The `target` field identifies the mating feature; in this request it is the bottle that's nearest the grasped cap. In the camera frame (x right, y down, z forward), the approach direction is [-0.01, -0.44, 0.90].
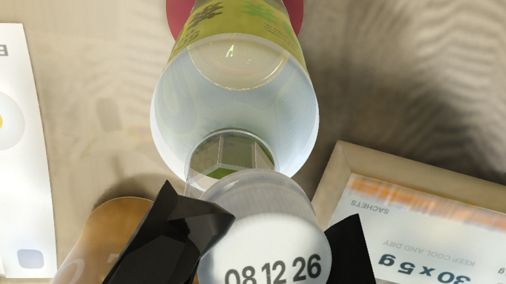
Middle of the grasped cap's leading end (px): (250, 222)
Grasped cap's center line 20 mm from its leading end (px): (267, 271)
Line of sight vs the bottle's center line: 34 degrees
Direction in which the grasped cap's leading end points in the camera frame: [-0.19, -0.39, 0.90]
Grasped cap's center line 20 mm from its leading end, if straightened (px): (251, 276)
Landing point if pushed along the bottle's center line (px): (250, 204)
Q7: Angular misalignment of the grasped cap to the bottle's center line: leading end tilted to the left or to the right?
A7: Left
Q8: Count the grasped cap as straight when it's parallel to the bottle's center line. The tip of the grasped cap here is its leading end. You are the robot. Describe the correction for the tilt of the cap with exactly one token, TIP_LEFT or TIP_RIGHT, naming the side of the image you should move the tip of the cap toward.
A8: TIP_RIGHT
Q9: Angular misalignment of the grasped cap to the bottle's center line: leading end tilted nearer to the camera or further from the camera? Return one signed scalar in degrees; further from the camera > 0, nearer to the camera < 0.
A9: 3
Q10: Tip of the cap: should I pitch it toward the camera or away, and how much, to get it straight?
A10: Toward, 3°
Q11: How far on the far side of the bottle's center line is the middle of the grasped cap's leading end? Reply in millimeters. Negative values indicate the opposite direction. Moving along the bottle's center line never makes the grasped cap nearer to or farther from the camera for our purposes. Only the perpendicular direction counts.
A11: 0
